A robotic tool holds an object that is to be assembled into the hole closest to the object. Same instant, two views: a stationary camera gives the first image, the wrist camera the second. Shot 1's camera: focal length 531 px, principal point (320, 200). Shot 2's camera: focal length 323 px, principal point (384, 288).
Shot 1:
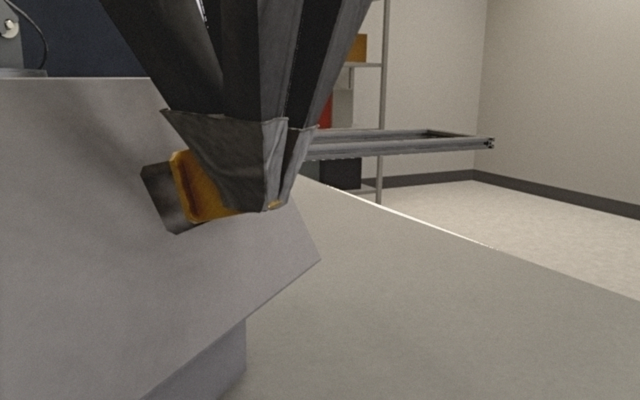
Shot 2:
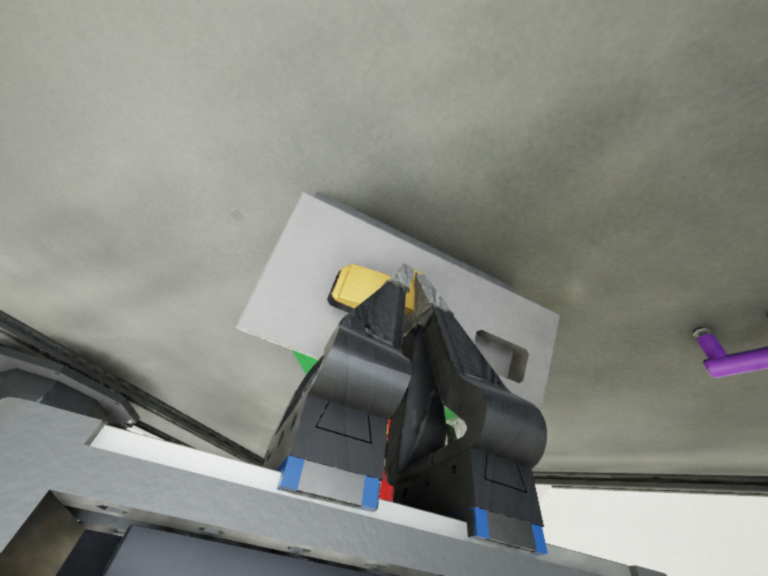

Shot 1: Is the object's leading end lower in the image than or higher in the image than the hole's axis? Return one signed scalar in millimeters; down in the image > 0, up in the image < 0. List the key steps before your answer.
Leading end at (217, 178), hole at (195, 189)
Gap along the axis ≈ 8.1 mm
Pushed straight in, it lands at (196, 189)
Its miss has a component of 0.6 px down in the image
Scale that way ≈ 3.77 px/mm
Offset = 0.6 / 3.77 = 0.2 mm
Final answer: 0.2

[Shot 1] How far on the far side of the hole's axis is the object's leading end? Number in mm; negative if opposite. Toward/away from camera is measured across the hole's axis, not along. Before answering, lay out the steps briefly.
Shot 1: leading end at (217, 178), hole at (195, 189)
Shot 2: leading end at (369, 295), hole at (365, 298)
Let g be the gap along the axis, d the offset away from shot 1's camera, and s the offset downward in shot 1
s ≈ 0.1 mm
In shot 1 it looks 6.4 mm out along the axis: 0.79 g + 0.61 d = 6.4
In shot 2 it looks 2.3 mm out along the axis: 0.28 g - 0.65 d + 0.71 s = 2.3
Solving: g = 8.1 mm, d = 0.0 mm
Final answer: 0.0

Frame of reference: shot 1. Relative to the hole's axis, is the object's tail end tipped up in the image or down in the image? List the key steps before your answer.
Leading end at (217, 178)
10 mm back along its center line: (248, 170)
If it were straight, that would be at (246, 162)
The difference has a component of 8.1 px down in the image
At about 4.0 px/mm, that's 8.1 / 4.0 = 2.0 mm
Its tail end leans asin(2.0 / 10) = 12° that way, so its leading end points up in the image
Final answer: down

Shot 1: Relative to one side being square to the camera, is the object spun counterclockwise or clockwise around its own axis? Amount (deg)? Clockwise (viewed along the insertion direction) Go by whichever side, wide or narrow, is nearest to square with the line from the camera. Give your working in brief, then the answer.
Across its leading end, its midline runs from (208, 145) to (227, 210)
Square to the camera, that would run from (209, 145) to (226, 210)
So it's rolled about 2° counterclockwise
Final answer: 2° counterclockwise

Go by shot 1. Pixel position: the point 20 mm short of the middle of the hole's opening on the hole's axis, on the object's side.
(252, 158)

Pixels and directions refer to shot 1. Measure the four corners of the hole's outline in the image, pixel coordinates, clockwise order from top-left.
(136, 167), (216, 150), (243, 207), (170, 237)

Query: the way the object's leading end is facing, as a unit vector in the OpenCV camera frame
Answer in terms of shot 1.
[-0.87, 0.17, 0.47]

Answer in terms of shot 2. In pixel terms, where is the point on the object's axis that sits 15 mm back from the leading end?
(382, 283)

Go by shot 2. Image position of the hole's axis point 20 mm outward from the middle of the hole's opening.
(376, 291)

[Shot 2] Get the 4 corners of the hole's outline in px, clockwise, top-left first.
(340, 267), (403, 294), (390, 330), (325, 303)

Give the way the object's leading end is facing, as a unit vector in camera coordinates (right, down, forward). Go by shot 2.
[-0.39, 0.35, 0.85]

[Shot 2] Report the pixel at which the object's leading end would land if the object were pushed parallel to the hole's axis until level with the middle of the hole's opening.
(365, 298)

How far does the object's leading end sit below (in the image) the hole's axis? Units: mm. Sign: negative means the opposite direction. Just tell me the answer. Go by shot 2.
-0.2
